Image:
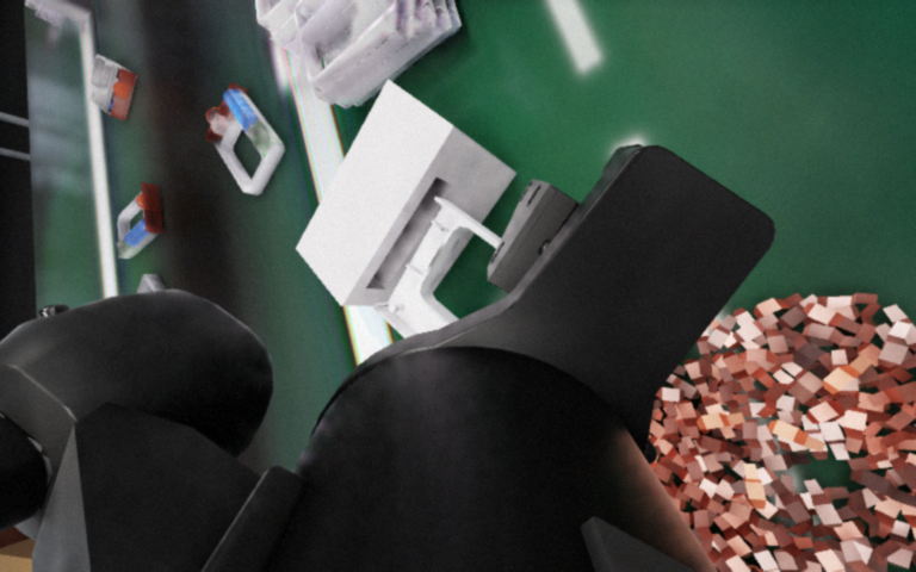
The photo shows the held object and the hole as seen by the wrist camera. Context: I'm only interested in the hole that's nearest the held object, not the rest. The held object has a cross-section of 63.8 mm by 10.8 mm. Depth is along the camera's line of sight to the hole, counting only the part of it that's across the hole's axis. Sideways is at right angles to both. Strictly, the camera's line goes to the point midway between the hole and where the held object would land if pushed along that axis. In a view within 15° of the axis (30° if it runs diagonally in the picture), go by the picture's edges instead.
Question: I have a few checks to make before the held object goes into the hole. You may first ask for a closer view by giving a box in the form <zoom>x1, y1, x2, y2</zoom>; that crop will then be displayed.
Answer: <zoom>290, 90, 520, 320</zoom>
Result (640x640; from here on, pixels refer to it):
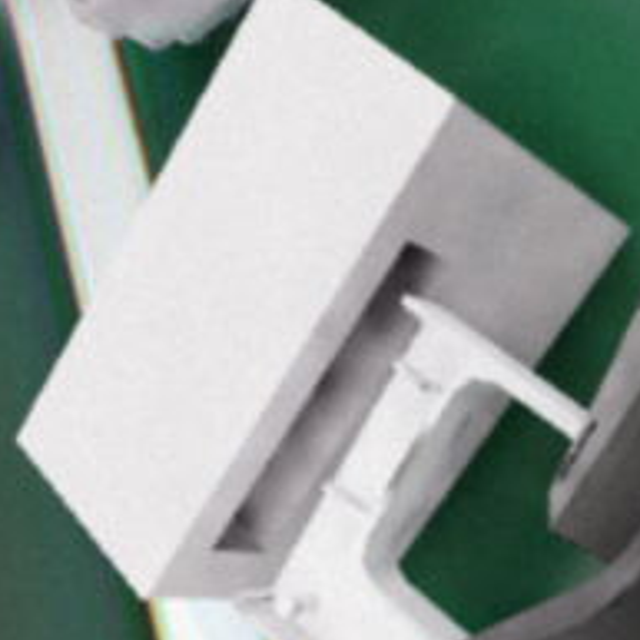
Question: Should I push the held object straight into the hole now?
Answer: No. Tilt the held object's tail end 5° toward the bottom of the picture and 4° nearer to the camera, pivoting on its leading end. Move the held object 6 mm toward the top of the picture and 7 mm further from the camera. Then guide it straight in.
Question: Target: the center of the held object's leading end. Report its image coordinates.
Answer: (332, 459)
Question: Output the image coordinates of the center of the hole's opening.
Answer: (331, 409)
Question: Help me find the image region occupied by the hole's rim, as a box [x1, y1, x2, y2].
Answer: [211, 239, 456, 553]
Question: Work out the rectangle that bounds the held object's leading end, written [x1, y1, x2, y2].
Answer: [231, 294, 438, 605]
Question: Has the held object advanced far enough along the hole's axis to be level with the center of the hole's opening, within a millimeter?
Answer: no
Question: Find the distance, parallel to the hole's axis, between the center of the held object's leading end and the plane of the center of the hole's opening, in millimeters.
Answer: 12 mm
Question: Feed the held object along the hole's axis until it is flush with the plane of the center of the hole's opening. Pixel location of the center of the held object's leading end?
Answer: (292, 418)
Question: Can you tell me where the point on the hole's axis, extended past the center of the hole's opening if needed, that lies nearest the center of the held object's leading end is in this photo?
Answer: (371, 449)
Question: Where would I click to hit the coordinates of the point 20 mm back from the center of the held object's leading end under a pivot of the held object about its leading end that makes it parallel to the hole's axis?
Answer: (402, 530)
